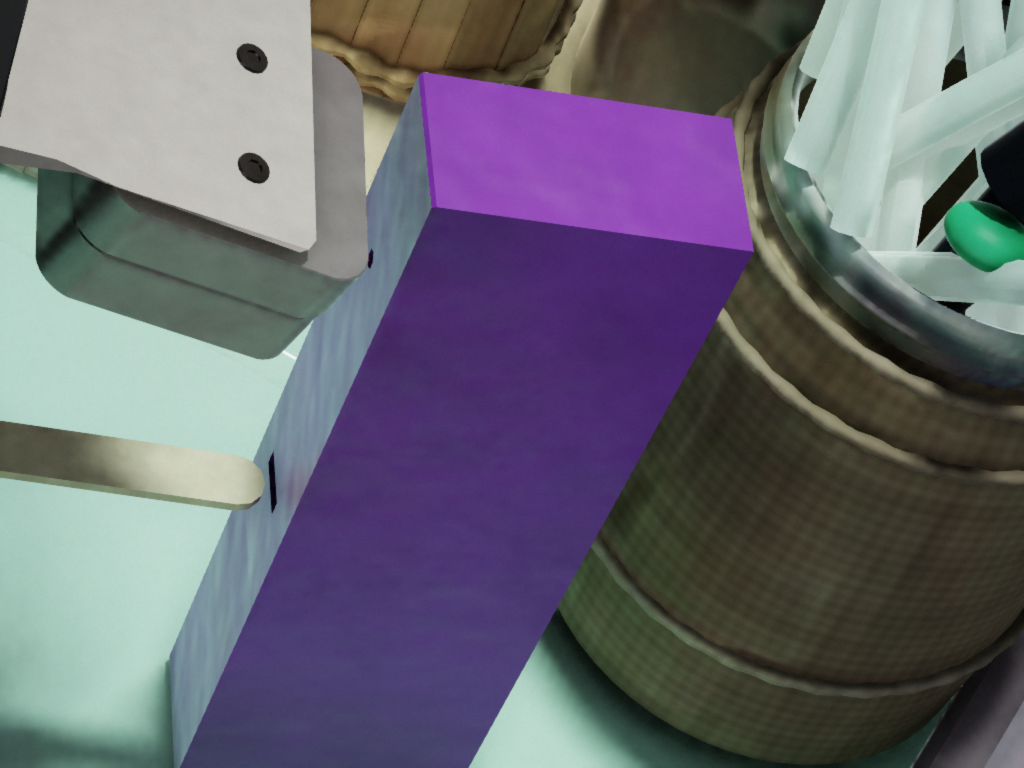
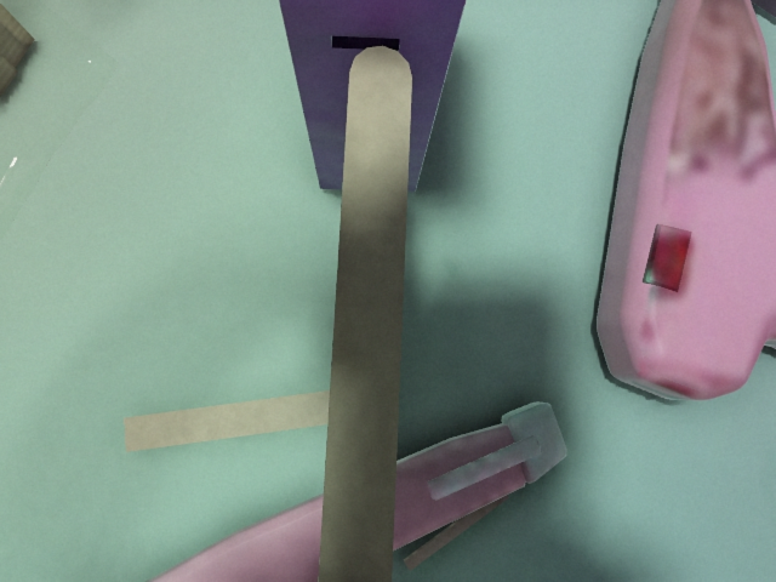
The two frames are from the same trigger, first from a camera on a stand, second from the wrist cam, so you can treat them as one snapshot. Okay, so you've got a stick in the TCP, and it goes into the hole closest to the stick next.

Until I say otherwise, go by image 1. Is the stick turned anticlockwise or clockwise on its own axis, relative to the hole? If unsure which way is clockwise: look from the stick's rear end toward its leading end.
clockwise
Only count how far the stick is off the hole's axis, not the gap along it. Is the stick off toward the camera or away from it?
toward
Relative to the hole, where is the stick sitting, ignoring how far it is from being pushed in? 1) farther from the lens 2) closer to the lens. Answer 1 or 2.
2
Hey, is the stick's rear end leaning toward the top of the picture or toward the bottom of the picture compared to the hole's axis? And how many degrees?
1 degree up
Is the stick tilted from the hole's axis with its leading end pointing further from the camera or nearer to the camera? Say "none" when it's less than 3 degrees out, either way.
none
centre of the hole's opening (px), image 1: x=272, y=482
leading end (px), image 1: x=263, y=486
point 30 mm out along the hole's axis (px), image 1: x=94, y=461
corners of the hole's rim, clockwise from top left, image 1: x=273, y=450, x=276, y=503, x=271, y=514, x=268, y=462
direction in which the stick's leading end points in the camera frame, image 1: [0.95, 0.15, 0.29]
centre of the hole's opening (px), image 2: x=365, y=43
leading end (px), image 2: x=381, y=49
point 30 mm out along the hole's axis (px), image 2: x=359, y=225
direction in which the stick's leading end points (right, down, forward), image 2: [0.04, -0.98, 0.18]
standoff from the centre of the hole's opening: 2 mm
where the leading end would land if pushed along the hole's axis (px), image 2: x=382, y=36
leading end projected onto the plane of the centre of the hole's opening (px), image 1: x=276, y=488
